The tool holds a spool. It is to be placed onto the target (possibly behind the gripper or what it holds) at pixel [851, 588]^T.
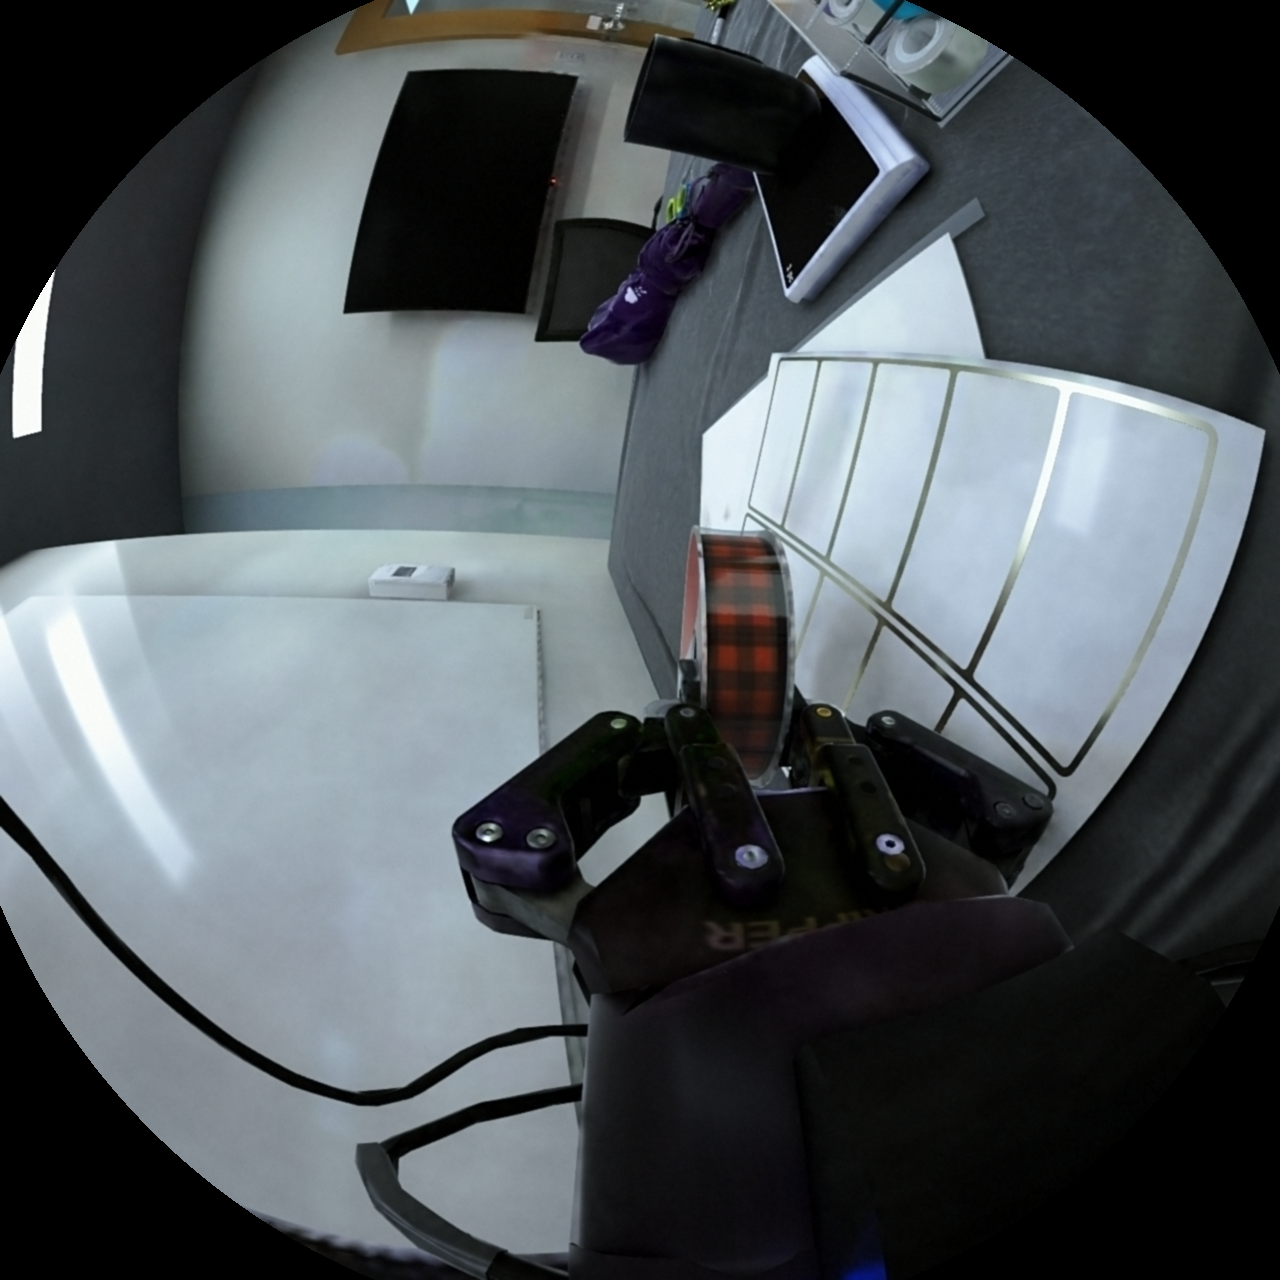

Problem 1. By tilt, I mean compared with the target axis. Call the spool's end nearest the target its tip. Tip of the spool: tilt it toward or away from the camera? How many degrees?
Away, 15°
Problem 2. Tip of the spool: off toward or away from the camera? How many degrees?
Toward, 15°
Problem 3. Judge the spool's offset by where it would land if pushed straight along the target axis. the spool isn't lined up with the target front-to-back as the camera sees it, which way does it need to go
back, away from the camera
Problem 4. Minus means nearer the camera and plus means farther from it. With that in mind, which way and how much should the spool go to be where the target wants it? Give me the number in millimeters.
+9 mm
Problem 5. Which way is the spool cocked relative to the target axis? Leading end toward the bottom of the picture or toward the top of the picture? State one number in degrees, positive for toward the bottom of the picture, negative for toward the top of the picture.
-1
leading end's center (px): [760, 658]
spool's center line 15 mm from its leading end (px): [722, 657]
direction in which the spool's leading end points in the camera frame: [1.00, 0.03, -0.02]
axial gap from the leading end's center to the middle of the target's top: 50 mm
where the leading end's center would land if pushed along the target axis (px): [858, 661]
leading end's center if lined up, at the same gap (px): [754, 577]
